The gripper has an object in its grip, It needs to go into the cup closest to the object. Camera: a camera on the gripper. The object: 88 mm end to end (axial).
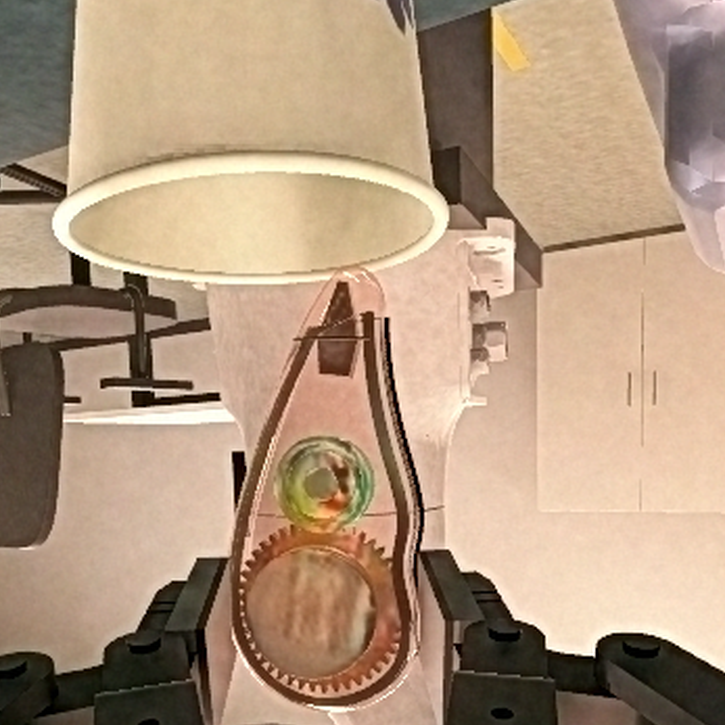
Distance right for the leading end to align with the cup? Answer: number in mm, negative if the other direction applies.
-18
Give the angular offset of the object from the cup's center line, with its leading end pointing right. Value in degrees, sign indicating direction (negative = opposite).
+5.9
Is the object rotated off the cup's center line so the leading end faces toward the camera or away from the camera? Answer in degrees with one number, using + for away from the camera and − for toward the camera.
-1.0
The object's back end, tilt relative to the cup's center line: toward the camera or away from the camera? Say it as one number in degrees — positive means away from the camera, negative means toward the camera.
+1.0
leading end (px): (357, 270)
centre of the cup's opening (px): (262, 240)
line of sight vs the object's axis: 77.9°
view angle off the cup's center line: 75.1°
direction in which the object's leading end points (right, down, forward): [0.07, -0.99, -0.13]
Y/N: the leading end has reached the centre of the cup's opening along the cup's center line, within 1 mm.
no
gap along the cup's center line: 6 mm
